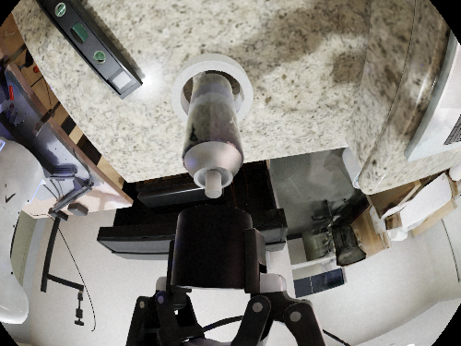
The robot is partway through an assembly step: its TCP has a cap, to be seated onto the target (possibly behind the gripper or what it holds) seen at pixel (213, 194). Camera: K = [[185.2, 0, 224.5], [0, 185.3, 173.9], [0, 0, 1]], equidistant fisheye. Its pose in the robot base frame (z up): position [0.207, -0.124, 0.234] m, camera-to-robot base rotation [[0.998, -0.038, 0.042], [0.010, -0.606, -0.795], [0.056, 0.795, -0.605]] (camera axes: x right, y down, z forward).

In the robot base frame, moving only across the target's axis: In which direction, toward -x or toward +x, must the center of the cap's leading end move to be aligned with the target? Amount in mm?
0.2 mm -x
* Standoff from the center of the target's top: 17.7 mm

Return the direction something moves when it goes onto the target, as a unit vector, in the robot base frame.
[0.00, 0.00, -1.00]
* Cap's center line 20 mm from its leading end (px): (213, 248)
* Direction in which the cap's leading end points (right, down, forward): [0.01, -0.80, 0.60]

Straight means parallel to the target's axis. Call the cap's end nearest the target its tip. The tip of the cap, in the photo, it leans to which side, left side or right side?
right

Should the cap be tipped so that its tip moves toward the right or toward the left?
Its tip should move toward the left.

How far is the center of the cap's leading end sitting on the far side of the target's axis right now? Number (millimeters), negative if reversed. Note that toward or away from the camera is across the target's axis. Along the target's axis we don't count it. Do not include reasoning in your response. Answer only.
+6.5

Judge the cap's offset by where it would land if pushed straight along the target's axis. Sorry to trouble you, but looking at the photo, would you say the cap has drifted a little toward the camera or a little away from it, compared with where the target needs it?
away

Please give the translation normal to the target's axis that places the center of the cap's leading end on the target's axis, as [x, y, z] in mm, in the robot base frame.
[-0.2, 6.5, 0.0]
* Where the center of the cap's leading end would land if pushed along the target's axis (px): (214, 199)
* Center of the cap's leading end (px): (214, 221)
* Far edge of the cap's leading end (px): (215, 232)
